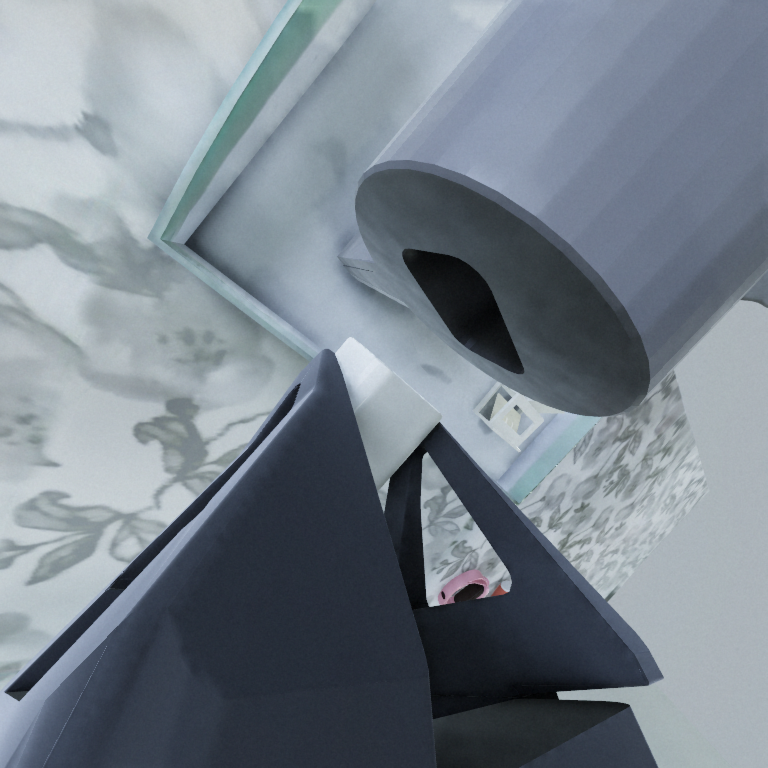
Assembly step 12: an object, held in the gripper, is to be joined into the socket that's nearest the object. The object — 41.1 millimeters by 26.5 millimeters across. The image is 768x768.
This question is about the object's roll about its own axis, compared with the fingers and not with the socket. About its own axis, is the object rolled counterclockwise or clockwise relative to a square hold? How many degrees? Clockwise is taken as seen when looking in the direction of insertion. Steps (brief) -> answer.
Across its leading end, its midline runs from (359, 342) to (428, 403)
Square in the fingers, that would run from (356, 340) to (432, 406)
So it's rolled about 9° clockwise
=> Clockwise, 9°

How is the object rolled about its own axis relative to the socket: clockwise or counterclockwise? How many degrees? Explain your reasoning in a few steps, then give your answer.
Across its leading end, its midline runs from (359, 342) to (428, 403)
Matched to the socket, that would run from (361, 344) to (426, 401)
So it's rolled about 3° counterclockwise
=> Counterclockwise, 3°

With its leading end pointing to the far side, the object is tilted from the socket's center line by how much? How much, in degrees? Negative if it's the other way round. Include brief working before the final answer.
If it were straight, the object would be seen about 90° from end-on
It's seen about 89° from end-on
Its tail end leans 90 - 89 = 1° to the near side, so its leading end points to the far side
=> 1

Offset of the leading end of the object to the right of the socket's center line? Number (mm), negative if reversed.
-3.0

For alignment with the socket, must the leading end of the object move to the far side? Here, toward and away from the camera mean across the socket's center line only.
No

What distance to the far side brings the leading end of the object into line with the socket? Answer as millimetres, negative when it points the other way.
-22.5

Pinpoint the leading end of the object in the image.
(398, 377)

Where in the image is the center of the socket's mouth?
(465, 317)

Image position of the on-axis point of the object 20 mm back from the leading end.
(361, 420)

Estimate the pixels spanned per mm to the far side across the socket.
1.4

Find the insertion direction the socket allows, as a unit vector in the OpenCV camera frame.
[0.66, -0.75, -0.05]

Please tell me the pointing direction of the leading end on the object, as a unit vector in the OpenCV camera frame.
[0.65, -0.76, -0.04]

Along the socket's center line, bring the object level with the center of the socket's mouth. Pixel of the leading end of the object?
(442, 328)
